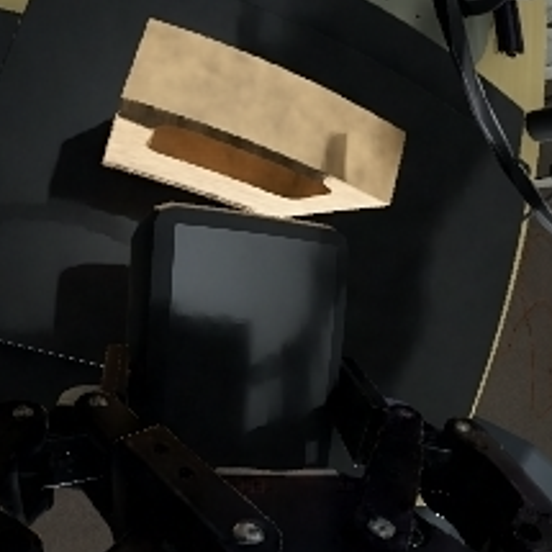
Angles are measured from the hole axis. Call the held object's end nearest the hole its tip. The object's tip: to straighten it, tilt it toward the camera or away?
Toward, by 3°.
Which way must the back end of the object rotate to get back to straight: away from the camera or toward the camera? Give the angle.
Away from the camera, 3°
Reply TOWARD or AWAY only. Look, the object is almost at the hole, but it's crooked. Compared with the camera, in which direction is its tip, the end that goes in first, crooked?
AWAY
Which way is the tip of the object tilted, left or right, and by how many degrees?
Left, 13 degrees
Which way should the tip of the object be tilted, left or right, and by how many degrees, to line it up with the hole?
Right, 13 degrees
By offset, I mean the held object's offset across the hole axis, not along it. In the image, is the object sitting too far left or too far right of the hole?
Right
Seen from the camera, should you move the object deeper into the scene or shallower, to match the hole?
Deeper
